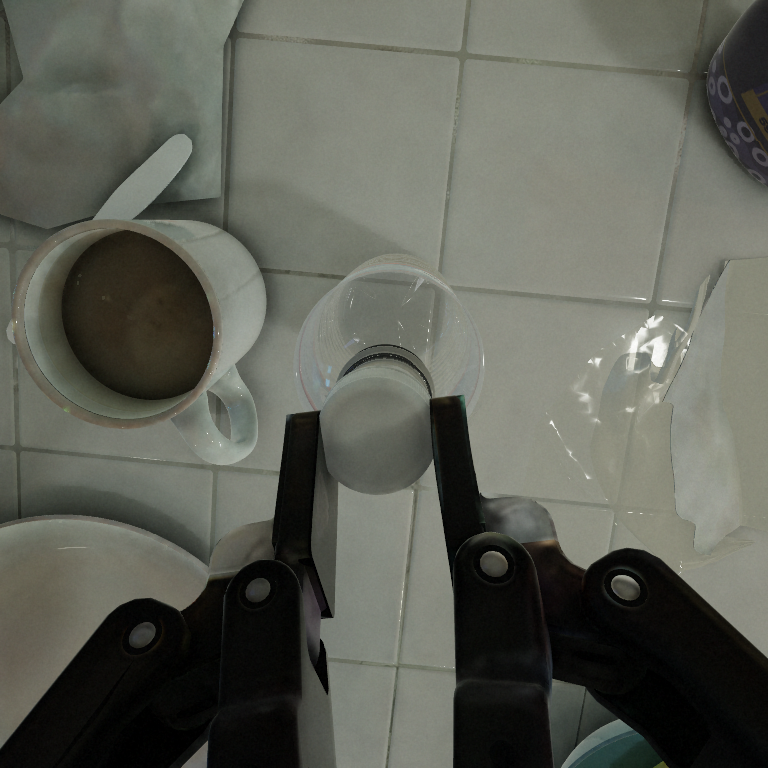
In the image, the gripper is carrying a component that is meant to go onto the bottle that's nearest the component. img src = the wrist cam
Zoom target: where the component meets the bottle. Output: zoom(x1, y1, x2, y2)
zoom(260, 240, 500, 480)
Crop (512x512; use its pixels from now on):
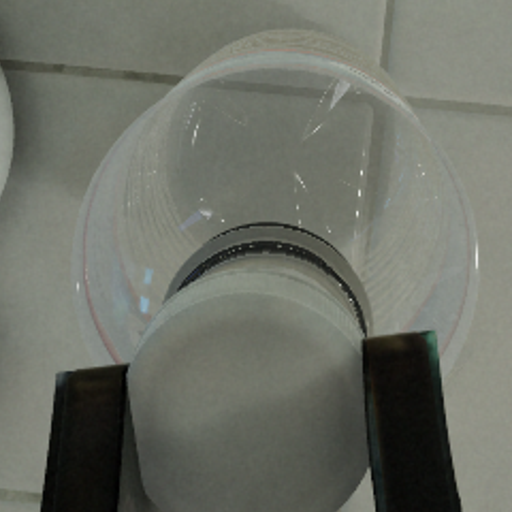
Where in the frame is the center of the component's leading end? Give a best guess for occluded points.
(253, 390)
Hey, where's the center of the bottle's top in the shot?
(263, 353)
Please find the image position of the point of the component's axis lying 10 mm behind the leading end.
(249, 415)
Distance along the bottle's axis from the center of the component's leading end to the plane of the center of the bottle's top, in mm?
Hard to tell from nearly end-on: about 15 to 35 mm. A side view would help.
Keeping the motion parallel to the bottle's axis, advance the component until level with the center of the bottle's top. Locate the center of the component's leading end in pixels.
(262, 328)
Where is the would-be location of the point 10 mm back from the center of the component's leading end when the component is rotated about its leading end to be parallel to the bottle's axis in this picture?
(249, 418)
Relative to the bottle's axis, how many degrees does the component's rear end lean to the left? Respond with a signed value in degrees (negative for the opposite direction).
0
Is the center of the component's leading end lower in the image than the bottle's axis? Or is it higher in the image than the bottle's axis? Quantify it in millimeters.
3.1 mm higher
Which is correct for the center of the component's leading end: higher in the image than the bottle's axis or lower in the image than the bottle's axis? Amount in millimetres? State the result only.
3.1 mm higher
